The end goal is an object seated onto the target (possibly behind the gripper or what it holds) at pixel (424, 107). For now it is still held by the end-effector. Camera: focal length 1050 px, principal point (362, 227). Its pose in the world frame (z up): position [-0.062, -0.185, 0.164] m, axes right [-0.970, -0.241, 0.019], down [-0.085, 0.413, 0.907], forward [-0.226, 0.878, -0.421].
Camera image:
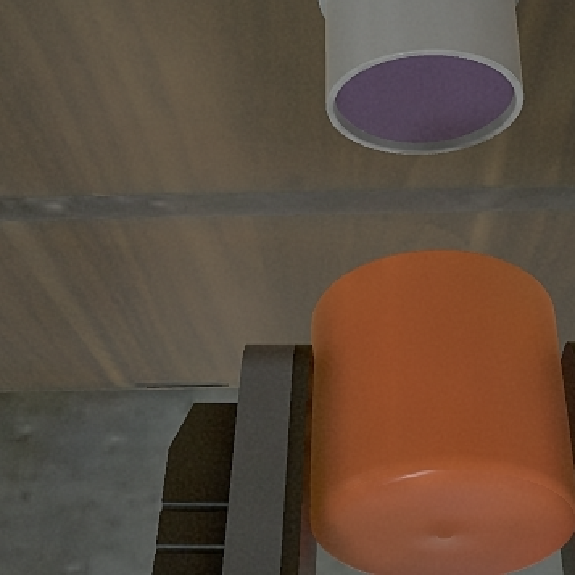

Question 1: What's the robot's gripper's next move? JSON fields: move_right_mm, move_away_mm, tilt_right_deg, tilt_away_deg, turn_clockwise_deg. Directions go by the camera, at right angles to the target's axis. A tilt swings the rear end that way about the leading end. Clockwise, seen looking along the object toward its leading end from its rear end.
{"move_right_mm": 0.4, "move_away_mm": 1.8, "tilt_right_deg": 0, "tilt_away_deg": 15, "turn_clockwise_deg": 0}
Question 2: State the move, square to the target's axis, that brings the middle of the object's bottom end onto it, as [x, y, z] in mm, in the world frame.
[-0.9, 1.6, 0.0]
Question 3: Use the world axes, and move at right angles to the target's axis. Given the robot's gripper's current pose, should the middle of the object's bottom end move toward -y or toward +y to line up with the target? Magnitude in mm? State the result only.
+y, 2 mm
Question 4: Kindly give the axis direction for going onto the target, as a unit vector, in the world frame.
[0.00, 0.00, -1.00]
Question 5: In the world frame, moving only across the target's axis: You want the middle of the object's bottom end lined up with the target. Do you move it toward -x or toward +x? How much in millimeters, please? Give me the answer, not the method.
-x, 1 mm
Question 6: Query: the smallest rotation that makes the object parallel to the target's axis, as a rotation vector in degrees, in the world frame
[-15, -4, 0]
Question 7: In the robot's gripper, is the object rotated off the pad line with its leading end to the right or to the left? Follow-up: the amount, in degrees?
0°
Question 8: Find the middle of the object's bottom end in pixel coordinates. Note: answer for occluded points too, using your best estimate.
(432, 324)
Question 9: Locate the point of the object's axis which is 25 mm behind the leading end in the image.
(444, 536)
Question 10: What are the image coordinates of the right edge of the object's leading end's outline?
(554, 318)
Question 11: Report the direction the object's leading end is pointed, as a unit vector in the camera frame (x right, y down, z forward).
[-0.01, -0.76, 0.65]
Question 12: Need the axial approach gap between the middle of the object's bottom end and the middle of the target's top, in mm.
30 mm
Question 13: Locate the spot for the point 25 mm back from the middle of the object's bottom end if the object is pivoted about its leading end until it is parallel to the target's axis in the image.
(443, 555)
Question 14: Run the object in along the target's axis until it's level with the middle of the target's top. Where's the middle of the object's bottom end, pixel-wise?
(421, 100)
